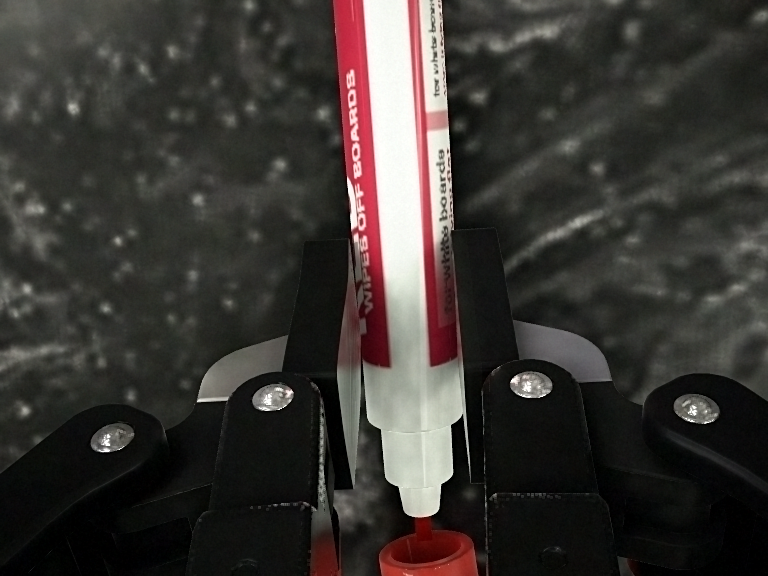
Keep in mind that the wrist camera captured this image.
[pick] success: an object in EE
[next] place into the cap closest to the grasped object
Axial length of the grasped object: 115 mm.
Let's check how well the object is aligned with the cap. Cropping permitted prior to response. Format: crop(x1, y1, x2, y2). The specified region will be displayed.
crop(300, 360, 510, 570)
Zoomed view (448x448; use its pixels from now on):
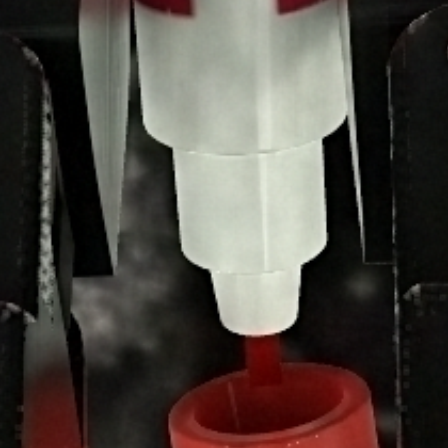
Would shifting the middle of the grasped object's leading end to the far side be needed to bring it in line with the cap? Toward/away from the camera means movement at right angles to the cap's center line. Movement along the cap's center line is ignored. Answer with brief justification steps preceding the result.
Leading end at (263, 378), cap at (268, 401)
Gap along the axis ≈ 1.5 mm
Pushed straight in, it lands at (266, 394)
Its miss has a component of 7.4 px to the far side
Scale that way ≈ 4.56 px/mm
Offset = 7.4 / 4.56 = 1.6 mm
Answer: No
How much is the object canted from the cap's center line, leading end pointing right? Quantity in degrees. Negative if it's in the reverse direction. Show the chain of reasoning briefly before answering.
Leading end at (263, 378)
20 mm back along its center line: (249, 156)
If it were straight, that would be at (227, 149)
The difference has a component of 20.0 px right
At about 12.05 px/mm, that's 20.0 / 12.05 = 1.7 mm
Its tail end leans asin(1.7 / 20) = 5° that way, so its leading end points left
Answer: -5
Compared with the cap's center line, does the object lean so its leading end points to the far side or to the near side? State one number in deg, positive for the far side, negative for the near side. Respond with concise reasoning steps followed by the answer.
If it were straight, the object would be seen about 69° from end-on
It's seen about 62° from end-on
Its tail end leans 69 - 62 = 7° to the near side, so its leading end points to the far side
Answer: 7
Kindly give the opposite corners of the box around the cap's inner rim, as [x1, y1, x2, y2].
[193, 371, 343, 434]
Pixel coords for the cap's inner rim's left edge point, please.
(192, 414)
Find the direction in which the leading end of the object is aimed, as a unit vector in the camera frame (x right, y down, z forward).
[0.07, 0.97, 0.22]
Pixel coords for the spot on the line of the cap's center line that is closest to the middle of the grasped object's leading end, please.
(265, 385)
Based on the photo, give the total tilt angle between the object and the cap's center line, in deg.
9°
